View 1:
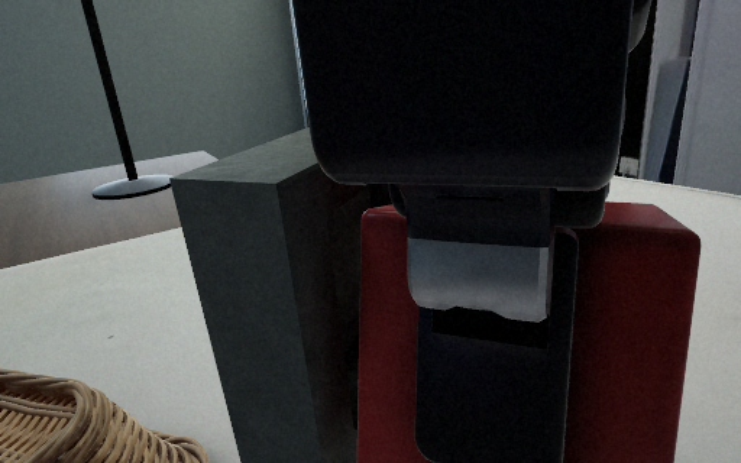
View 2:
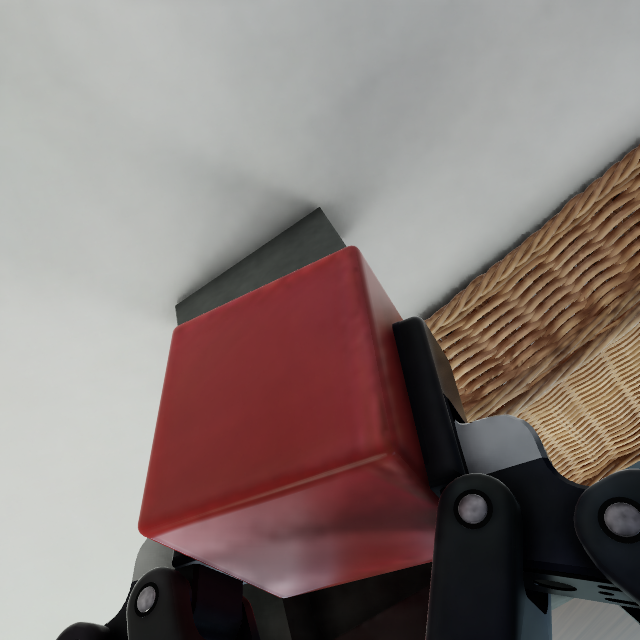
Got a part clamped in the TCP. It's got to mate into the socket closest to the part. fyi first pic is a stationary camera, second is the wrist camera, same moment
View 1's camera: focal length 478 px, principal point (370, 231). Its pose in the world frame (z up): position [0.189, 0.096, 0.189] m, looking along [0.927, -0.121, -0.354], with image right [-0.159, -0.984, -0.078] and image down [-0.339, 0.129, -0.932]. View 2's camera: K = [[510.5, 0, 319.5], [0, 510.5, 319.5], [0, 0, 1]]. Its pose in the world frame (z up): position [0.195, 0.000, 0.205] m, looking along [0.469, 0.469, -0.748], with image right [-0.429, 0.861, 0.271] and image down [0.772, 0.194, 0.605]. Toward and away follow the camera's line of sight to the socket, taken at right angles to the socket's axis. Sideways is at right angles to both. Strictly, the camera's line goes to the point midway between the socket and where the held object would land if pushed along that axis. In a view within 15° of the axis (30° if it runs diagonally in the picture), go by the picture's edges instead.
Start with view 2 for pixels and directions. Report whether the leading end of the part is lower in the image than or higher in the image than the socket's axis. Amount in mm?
higher, 8.6 mm
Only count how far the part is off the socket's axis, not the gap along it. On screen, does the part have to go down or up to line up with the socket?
Down
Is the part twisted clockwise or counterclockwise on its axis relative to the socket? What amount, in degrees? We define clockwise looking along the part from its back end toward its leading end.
clockwise, 15°
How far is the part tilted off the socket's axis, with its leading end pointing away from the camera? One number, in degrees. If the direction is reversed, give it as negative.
0
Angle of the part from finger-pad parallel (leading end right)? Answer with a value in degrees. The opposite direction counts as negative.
-1
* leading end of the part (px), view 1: (405, 310)
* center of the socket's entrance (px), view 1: (390, 278)
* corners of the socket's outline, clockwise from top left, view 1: (326, 216), (419, 151), (427, 315), (354, 434)
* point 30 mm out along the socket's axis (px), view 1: (518, 295)
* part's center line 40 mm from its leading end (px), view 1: (603, 342)
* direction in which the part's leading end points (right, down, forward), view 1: [-0.90, -0.08, 0.42]
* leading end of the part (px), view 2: (362, 473)
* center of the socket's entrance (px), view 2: (351, 508)
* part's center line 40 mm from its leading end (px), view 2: (280, 395)
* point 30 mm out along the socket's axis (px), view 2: (292, 461)
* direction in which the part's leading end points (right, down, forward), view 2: [0.47, 0.59, 0.65]
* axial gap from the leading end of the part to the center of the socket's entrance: 6.8 mm
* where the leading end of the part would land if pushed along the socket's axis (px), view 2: (373, 483)
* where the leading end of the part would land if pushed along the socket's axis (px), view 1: (377, 306)
